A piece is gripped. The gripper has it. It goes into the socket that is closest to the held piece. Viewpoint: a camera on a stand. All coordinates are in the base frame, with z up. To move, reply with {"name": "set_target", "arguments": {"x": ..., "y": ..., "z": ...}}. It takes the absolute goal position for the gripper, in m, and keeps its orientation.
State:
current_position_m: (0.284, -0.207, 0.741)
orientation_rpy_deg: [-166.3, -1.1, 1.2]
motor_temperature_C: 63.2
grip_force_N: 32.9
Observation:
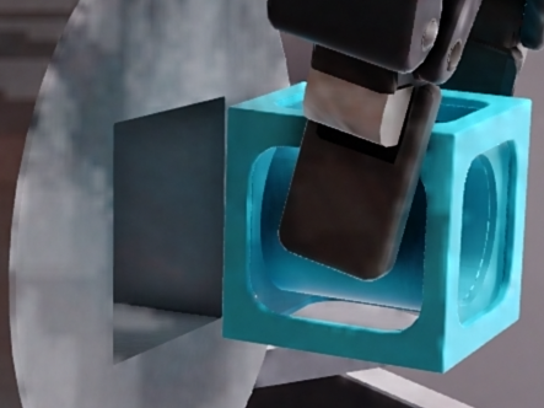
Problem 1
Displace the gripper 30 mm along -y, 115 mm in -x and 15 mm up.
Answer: {"name": "set_target", "arguments": {"x": 0.169, "y": -0.237, "z": 0.756}}
